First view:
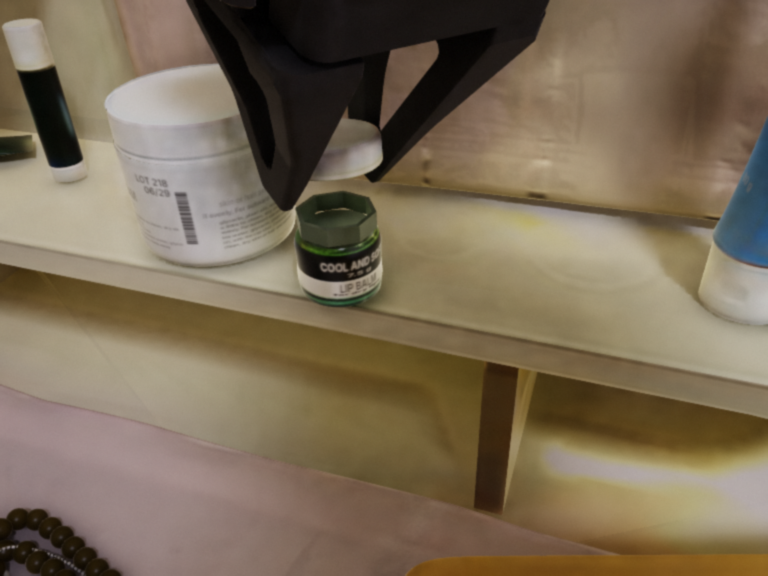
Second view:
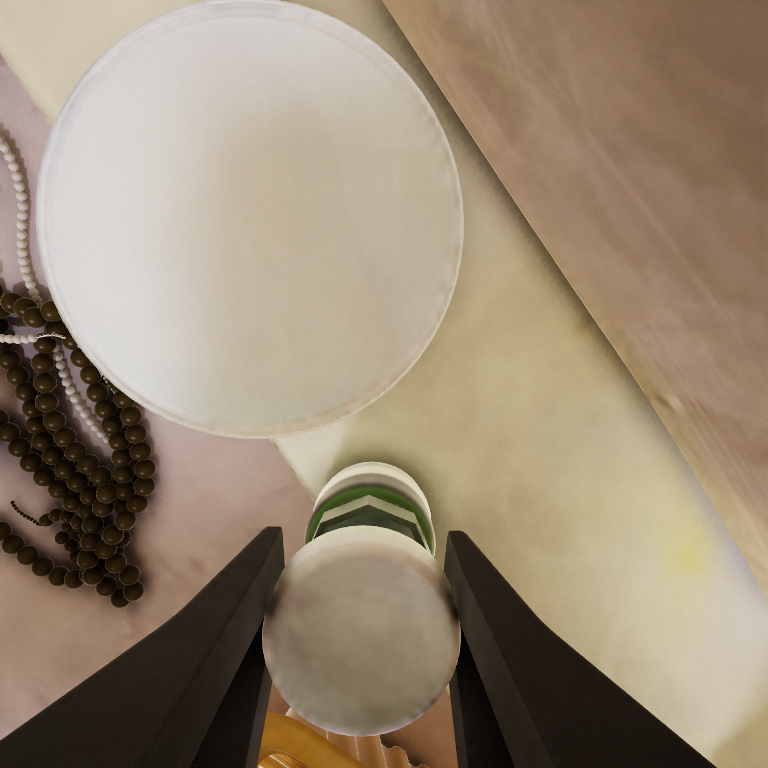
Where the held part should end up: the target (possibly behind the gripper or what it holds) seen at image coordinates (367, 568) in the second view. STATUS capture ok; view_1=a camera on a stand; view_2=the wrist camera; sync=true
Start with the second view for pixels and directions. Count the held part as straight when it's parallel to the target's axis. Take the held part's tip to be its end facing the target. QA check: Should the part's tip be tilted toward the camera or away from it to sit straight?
The tip should be tilted 3.8° toward the camera.
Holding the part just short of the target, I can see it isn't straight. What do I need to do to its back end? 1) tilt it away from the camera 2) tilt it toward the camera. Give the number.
1
